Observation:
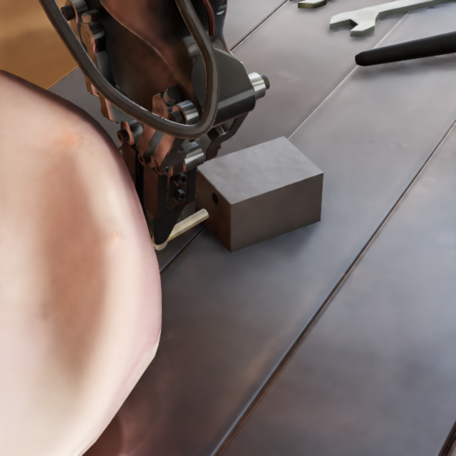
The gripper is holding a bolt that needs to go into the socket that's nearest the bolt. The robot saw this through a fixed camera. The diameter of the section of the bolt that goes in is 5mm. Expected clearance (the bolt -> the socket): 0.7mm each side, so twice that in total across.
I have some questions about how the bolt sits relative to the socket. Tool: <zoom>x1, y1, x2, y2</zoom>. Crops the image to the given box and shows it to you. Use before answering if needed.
<zoom>130, 150, 240, 260</zoom>
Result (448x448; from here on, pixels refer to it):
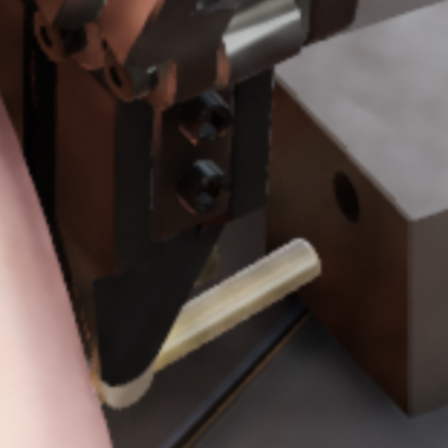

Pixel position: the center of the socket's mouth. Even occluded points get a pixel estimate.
(346, 197)

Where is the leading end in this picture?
(309, 255)

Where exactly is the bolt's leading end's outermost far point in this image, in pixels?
(302, 258)

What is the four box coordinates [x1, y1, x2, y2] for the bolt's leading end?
[297, 237, 322, 274]

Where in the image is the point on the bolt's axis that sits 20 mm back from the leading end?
(169, 338)

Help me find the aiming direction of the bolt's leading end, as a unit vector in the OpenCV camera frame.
[0.80, -0.47, 0.38]

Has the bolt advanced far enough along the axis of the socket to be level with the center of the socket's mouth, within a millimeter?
No

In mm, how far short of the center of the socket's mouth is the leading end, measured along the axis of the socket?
7.5 mm

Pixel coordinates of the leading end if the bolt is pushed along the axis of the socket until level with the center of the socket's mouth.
(366, 236)

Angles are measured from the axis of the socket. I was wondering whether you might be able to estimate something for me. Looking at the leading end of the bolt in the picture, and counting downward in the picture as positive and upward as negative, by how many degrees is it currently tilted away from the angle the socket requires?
-11°

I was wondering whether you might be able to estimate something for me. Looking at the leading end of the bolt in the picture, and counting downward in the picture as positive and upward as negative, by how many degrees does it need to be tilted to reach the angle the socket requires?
+11°
